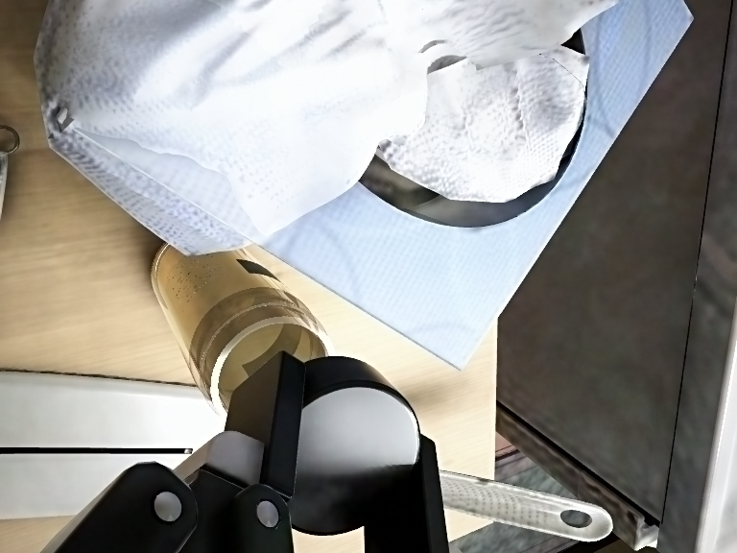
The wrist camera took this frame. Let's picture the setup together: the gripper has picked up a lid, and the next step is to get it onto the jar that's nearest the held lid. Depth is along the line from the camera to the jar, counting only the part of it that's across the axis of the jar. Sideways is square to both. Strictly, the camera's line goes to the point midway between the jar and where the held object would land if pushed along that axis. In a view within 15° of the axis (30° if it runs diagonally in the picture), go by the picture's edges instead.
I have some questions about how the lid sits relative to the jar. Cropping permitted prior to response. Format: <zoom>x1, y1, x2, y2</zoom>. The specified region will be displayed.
<zoom>140, 200, 470, 530</zoom>
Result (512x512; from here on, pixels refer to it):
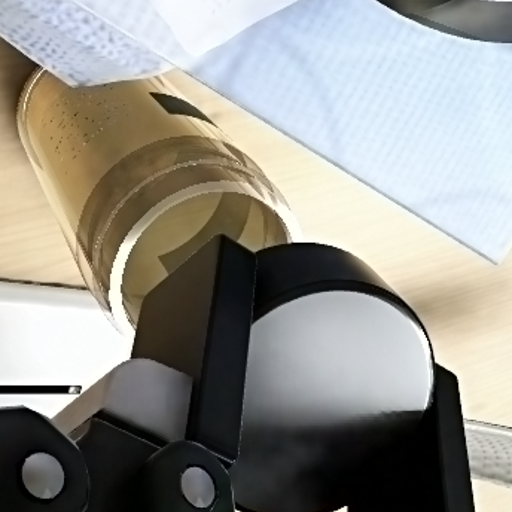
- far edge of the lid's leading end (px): (343, 436)
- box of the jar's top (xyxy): [111, 181, 303, 367]
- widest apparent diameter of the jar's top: 208 px
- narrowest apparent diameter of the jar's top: 172 px
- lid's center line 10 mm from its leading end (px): (306, 386)
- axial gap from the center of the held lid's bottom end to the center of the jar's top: 17.3 mm
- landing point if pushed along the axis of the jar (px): (251, 309)
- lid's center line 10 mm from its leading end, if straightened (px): (309, 388)
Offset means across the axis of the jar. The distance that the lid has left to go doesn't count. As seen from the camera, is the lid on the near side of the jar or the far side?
far
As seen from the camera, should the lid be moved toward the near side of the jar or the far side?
near
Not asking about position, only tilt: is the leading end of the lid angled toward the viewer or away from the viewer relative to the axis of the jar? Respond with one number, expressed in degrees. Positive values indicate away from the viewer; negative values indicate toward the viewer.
4
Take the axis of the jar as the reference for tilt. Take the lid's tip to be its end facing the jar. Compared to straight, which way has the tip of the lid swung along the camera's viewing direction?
Away from the camera
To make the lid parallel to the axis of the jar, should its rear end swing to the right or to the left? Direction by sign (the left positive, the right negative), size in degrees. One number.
-1
